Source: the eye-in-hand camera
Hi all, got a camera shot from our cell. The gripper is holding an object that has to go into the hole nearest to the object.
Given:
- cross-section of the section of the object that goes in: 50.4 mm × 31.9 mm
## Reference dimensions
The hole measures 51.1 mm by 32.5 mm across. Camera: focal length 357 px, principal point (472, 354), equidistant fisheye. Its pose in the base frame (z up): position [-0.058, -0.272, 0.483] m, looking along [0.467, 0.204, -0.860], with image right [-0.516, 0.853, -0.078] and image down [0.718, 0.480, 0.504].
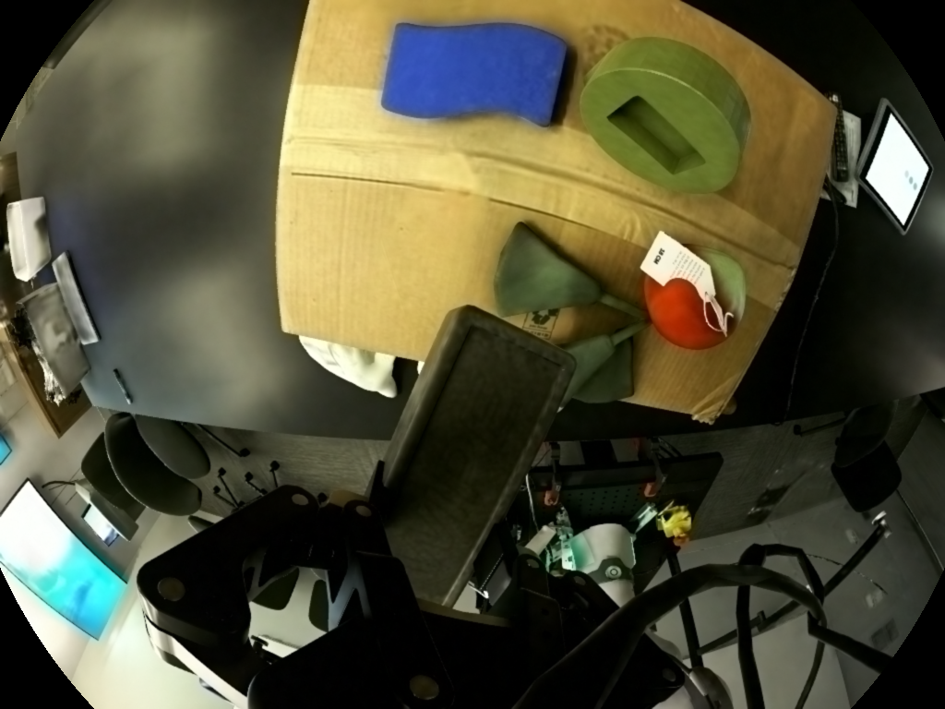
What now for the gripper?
Tilt the object's back end 7.3 deg left and 4.9 deg farther from the camera, pivoting on its leading end. Move the object 14.6 mm right and 18.9 mm farther from the camera. Then push it straight in.
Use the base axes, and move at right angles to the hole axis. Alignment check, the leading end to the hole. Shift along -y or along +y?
+y
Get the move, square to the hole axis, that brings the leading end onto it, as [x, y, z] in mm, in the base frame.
[5.3, 19.9, -12.1]
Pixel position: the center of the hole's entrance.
(657, 137)
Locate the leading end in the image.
(514, 329)
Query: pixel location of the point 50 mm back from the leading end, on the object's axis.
(462, 446)
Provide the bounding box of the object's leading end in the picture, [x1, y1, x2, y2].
[453, 301, 581, 356]
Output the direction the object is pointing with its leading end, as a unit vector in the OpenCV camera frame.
[0.40, -0.92, 0.02]
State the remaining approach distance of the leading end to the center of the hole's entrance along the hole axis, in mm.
127.9 mm
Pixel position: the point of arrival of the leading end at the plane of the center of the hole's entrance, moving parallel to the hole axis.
(641, 103)
